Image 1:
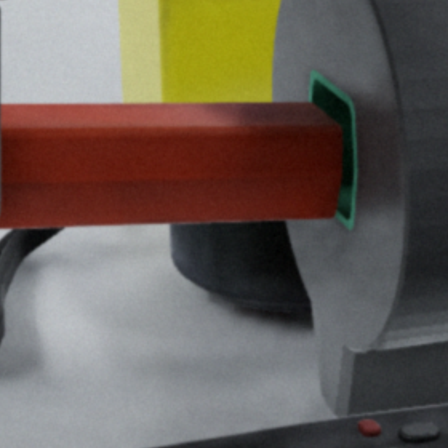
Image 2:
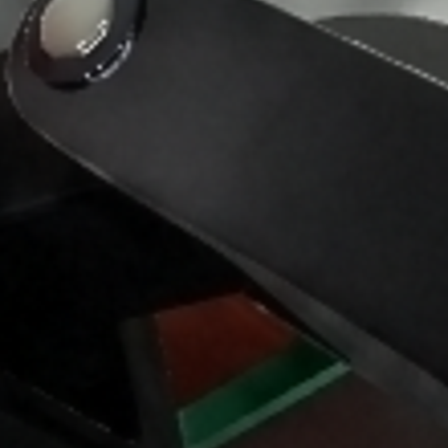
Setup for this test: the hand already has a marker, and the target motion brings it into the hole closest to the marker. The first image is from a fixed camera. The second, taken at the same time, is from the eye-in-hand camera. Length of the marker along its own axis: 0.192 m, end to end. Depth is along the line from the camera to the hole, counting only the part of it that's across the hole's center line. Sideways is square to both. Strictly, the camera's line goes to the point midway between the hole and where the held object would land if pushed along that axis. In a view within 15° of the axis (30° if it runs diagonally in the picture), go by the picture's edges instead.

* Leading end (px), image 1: (323, 159)
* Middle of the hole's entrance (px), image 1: (331, 148)
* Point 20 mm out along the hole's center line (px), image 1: (222, 158)
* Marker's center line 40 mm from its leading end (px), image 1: (97, 163)
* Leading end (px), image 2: (206, 317)
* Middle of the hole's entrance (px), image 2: (245, 320)
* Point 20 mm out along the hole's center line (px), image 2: (130, 224)
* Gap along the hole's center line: 2.5 mm
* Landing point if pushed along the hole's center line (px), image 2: (219, 328)
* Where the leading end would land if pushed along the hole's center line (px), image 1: (336, 158)
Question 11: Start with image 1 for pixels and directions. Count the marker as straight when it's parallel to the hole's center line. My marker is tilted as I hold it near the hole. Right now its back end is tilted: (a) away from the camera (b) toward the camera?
b
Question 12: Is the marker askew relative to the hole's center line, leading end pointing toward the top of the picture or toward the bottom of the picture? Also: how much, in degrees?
Down, 4 degrees
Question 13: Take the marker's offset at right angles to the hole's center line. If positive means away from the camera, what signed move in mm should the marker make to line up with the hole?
+2.4 mm
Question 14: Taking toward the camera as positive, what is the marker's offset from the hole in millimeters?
2.4 mm
